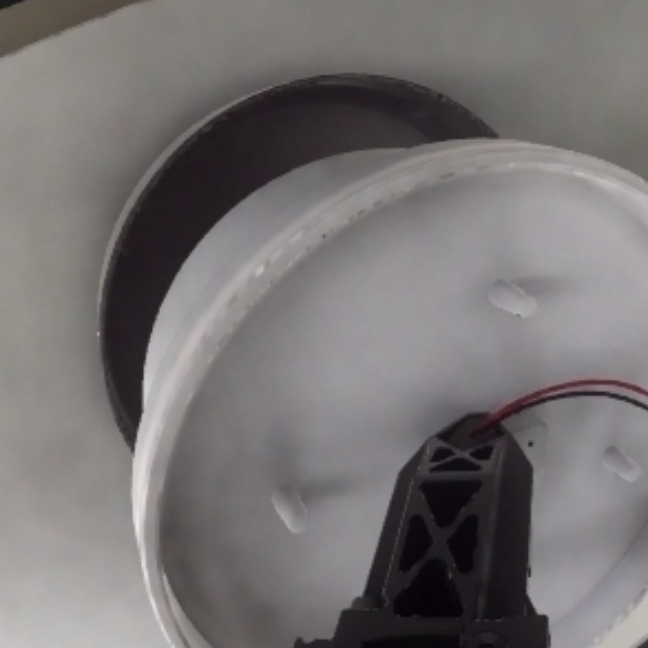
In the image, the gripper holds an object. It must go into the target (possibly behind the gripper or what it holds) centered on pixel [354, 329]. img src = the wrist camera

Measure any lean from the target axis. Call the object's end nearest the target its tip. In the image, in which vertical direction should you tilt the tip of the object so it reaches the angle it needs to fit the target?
Down
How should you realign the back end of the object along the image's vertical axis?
Tilt it up
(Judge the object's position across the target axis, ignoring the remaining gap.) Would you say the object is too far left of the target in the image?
Yes
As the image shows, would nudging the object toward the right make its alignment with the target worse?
No
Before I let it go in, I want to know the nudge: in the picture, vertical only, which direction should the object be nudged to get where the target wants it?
Up
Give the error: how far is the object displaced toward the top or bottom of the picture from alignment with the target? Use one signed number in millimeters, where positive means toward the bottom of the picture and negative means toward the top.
+11.6 mm
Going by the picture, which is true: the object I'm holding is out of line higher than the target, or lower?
lower
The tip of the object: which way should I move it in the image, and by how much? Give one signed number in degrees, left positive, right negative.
2°
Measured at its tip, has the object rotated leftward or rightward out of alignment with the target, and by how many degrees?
Rightward, 2°
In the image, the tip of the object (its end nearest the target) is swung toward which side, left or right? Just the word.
right
